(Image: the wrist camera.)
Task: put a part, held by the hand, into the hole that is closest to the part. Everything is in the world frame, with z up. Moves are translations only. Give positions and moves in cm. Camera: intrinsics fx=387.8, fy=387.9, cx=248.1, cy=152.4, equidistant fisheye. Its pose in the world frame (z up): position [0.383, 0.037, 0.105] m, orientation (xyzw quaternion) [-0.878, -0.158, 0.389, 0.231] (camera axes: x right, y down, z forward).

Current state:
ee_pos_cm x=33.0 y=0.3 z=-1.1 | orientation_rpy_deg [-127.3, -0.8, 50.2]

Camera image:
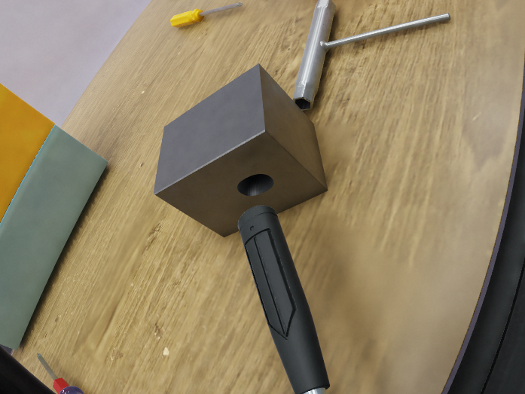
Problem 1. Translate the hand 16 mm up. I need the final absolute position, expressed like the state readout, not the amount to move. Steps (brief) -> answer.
Now at x=33.0 y=0.3 z=-1.1
Move by x=0.0 y=0.0 z=1.6
x: 33.0 + 0.0 = 33.0
y: 0.3 + 0.0 = 0.3
z: -1.1 + 1.6 = 0.5
Final answer: x=33.0 y=0.3 z=0.5

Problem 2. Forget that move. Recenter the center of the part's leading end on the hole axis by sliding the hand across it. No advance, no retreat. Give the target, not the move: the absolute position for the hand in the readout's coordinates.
x=32.7 y=0.1 z=-1.7
